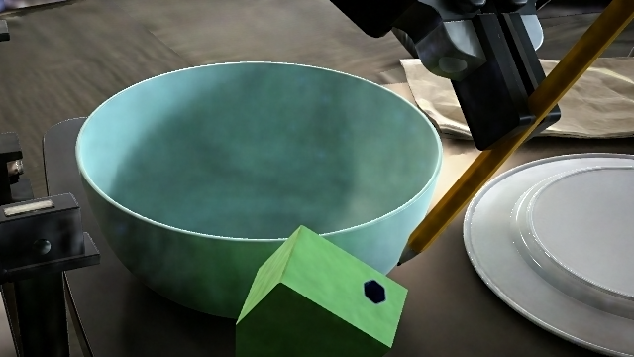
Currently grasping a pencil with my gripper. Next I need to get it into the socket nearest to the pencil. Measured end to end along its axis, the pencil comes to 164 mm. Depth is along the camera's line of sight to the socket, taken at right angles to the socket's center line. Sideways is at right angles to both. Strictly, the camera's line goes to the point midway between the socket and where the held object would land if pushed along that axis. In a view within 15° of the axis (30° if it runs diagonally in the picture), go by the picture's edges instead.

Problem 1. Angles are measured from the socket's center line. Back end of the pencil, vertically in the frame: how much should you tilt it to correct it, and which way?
5°, down
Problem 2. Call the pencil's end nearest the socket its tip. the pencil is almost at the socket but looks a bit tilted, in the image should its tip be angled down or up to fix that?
its tip should be angled up.
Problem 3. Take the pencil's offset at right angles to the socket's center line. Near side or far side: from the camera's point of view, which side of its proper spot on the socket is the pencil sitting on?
Near side
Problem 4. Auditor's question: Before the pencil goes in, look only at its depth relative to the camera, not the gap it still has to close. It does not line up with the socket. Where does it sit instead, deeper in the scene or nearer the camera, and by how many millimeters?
Nearer the camera, 7.9 mm
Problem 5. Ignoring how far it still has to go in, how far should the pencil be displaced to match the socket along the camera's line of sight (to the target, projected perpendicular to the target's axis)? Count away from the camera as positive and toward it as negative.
+7.9 mm
